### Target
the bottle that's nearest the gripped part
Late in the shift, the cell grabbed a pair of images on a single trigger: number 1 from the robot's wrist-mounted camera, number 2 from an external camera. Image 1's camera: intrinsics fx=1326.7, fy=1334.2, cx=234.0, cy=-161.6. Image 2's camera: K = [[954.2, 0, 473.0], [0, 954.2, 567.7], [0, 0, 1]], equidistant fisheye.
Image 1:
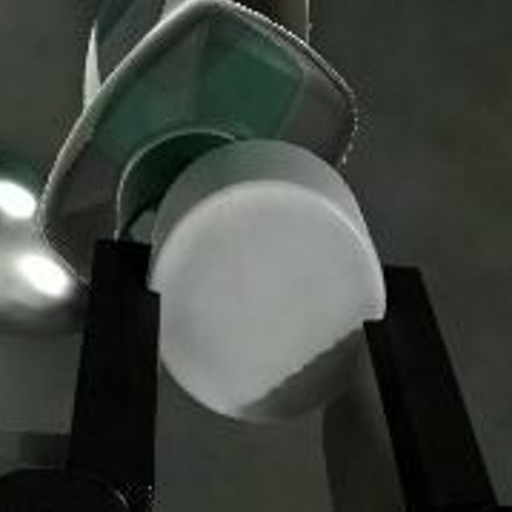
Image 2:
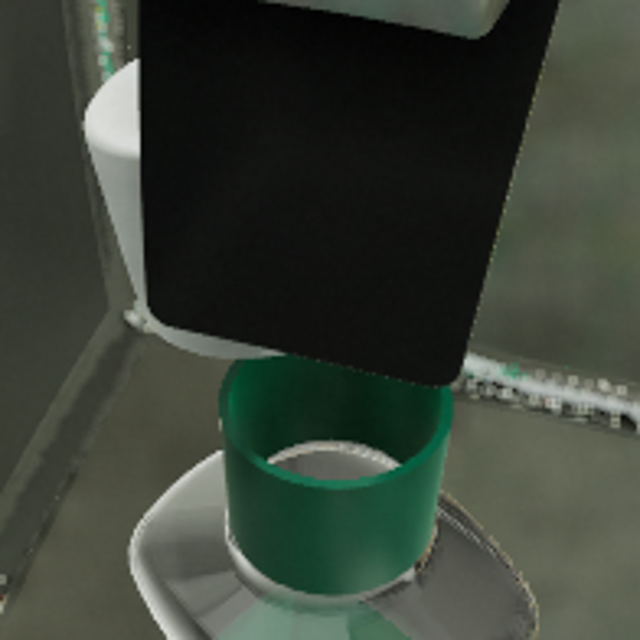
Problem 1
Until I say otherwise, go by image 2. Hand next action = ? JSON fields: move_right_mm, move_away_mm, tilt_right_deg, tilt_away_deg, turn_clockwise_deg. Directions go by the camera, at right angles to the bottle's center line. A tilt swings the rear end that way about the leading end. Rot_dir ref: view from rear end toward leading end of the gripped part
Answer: {"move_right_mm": 5.5, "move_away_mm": -7.4, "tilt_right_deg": 10, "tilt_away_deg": 0, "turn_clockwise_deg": 0}
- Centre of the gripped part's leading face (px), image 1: (259, 246)
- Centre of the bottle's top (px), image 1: (199, 267)
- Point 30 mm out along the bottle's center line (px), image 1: (200, 419)
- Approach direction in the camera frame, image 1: [-0.03, -0.16, 0.99]
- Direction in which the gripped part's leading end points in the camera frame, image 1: [-0.01, 0.01, 1.00]
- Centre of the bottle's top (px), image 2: (336, 397)
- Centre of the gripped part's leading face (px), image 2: (273, 265)
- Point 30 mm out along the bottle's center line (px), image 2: (356, 77)
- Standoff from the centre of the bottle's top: 8.4 mm
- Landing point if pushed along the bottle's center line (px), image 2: (274, 339)
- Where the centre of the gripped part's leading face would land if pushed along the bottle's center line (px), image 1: (255, 213)
